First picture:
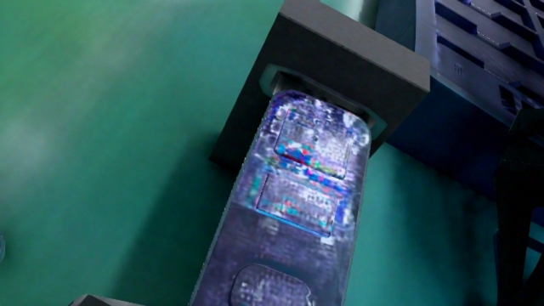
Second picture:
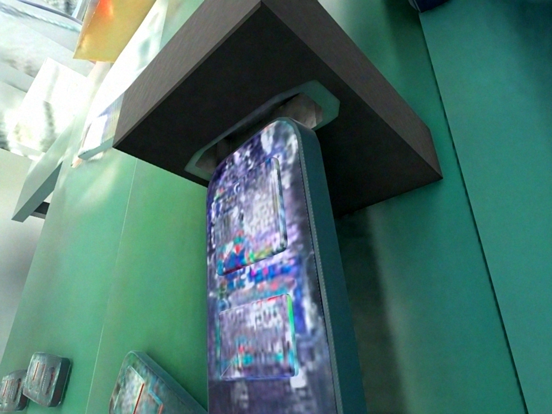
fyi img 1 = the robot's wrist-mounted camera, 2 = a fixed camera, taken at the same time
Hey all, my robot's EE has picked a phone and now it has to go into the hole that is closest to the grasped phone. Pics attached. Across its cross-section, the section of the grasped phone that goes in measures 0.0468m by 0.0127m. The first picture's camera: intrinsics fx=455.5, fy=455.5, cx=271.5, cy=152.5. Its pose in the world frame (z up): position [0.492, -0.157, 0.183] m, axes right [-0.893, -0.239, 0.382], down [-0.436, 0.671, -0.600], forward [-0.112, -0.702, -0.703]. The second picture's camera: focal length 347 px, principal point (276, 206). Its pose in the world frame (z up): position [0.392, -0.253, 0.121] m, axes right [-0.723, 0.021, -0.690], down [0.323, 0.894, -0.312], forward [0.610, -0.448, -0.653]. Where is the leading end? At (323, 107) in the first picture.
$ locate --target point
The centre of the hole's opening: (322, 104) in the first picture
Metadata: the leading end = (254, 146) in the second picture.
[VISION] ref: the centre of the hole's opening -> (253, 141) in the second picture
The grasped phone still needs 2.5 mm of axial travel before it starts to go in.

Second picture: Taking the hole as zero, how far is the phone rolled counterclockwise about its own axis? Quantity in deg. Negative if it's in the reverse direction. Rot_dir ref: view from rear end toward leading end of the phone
6
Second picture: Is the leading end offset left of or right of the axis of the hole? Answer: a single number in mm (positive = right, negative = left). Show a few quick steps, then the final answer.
Leading end at (254, 146), hole at (253, 141)
Gap along the axis ≈ 2.5 mm
Pushed straight in, it lands at (254, 139)
Its miss has a component of 0.6 px right
Scale that way ≈ 3.11 px/mm
Offset = 0.6 / 3.11 = 0.2 mm
Answer: 0.2
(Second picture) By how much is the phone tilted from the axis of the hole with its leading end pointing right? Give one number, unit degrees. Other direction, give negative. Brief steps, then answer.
Leading end at (254, 146)
50 mm back along its center line: (267, 308)
If it were straight, that would be at (252, 307)
The difference has a component of 14.6 px right
At about 3.89 px/mm, that's 14.6 / 3.89 = 3.8 mm
Its rear end leans asin(3.8 / 50) = 4° that way, so its leading end points left
Answer: -4
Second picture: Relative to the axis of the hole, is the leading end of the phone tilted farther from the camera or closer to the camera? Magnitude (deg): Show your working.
If it were straight, the phone would be seen about 53° from end-on
It's seen about 57° from end-on
Its rear end leans 57 - 53 = 4° farther from the camera, so its leading end points closer to the camera
Answer: 4° closer
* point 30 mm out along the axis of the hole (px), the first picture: (310, 148)
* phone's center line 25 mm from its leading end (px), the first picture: (311, 148)
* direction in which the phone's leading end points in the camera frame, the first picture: [0.26, -0.73, 0.63]
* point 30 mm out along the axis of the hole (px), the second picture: (252, 226)
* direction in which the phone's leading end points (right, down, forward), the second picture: [-0.09, -0.91, 0.40]
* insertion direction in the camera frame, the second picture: [-0.02, -0.89, 0.45]
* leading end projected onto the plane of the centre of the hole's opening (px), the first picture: (324, 104)
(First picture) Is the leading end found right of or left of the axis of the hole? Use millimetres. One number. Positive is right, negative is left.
0.9
